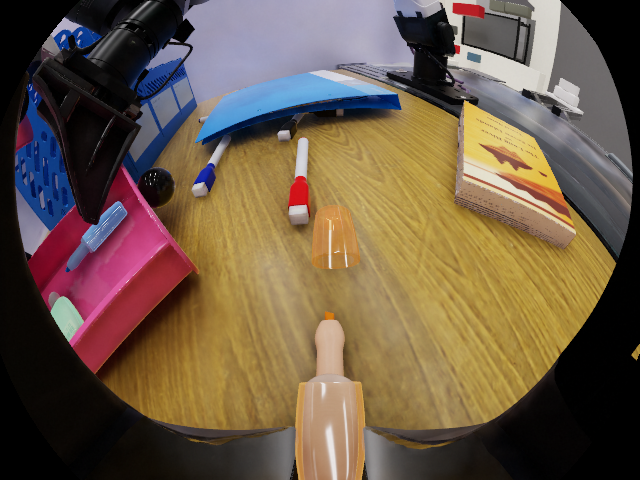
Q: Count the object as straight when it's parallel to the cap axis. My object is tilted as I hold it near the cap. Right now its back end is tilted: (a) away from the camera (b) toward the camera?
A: b

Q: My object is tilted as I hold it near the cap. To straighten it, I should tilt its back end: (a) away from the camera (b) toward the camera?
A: a

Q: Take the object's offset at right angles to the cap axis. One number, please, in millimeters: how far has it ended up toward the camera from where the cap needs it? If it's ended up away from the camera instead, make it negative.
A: -2.5 mm

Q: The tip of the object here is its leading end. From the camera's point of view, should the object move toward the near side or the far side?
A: Toward the near side.

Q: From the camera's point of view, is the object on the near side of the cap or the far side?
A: The far side.

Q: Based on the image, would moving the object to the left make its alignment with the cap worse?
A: Yes
